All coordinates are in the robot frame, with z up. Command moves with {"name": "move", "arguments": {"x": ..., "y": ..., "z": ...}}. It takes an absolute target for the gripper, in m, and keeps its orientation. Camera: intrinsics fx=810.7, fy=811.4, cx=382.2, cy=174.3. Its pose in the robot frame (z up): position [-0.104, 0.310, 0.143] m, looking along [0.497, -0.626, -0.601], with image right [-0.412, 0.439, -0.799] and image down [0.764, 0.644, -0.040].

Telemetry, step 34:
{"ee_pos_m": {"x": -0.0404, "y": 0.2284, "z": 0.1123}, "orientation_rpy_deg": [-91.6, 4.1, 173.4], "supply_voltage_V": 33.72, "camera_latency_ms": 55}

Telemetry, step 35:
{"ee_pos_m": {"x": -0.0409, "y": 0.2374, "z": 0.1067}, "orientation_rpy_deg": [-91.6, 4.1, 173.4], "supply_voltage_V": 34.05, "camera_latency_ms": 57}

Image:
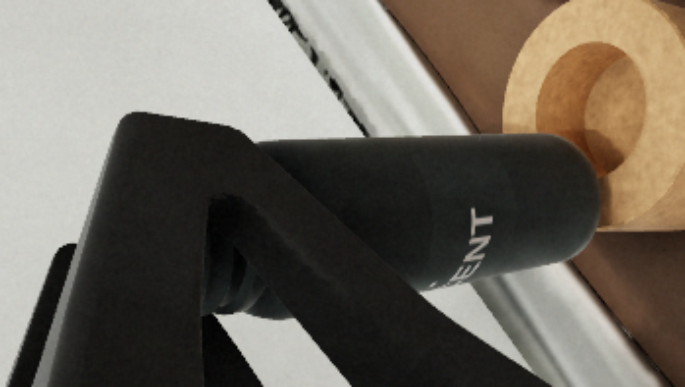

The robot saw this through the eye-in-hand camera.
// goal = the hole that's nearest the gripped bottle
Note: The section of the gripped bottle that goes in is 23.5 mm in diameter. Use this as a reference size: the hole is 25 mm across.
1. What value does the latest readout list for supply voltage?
34.05 V
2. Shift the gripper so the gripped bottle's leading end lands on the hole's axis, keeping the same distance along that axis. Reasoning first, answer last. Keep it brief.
Now at {"x": -0.0409, "y": 0.2374, "z": 0.1067}
Move by {"x": -0.0148, "y": -0.0072, "z": 0.0000}
x: -0.0409 - 0.0148 = -0.0557
y: 0.2374 - 0.0072 = 0.2302
z: 0.1067 + 0.0000 = 0.1067
Final answer: {"name": "move", "arguments": {"x": -0.0557, "y": 0.2302, "z": 0.1067}}
